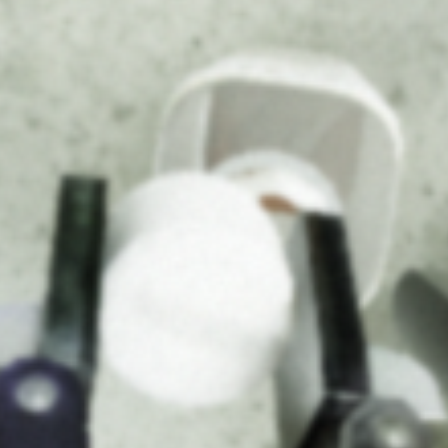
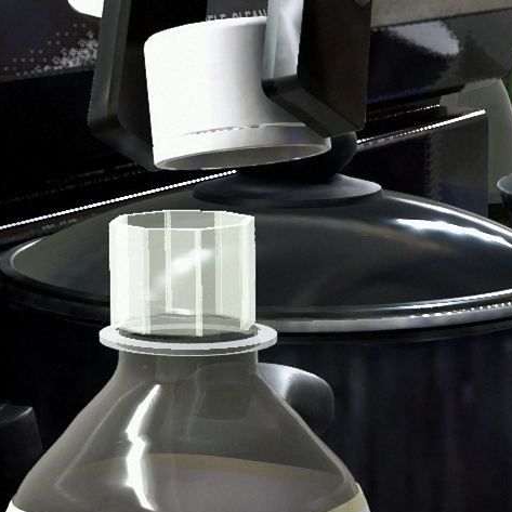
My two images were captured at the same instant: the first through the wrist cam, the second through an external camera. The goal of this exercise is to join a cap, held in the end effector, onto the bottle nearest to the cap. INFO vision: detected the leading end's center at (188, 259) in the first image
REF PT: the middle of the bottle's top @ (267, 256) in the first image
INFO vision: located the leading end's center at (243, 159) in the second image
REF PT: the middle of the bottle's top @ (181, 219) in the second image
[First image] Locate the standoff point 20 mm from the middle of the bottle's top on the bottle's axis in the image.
(263, 289)

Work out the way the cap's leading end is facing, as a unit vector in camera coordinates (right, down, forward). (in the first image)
[-0.03, -0.42, 0.91]

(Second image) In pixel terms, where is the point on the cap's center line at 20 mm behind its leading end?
(230, 45)

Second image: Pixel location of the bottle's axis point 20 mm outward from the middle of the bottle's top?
(179, 106)

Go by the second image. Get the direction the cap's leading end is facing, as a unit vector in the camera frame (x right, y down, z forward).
[0.11, 0.99, -0.03]

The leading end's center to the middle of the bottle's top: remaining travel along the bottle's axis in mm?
11.2 mm

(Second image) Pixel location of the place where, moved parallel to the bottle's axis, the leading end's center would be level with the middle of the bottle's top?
(244, 223)

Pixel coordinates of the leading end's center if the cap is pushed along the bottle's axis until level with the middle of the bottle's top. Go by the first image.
(195, 243)

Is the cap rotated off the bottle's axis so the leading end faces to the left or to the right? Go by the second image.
right

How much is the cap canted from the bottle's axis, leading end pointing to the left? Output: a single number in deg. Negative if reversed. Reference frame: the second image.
-5.5

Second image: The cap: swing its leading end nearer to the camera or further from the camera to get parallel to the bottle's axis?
further

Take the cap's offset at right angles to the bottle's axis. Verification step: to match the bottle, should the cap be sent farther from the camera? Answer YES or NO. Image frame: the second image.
YES

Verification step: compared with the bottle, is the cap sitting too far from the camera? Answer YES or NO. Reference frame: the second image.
NO

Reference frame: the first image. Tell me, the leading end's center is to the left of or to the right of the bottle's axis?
left

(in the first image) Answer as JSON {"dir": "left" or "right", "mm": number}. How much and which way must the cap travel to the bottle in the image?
{"dir": "right", "mm": 13.1}
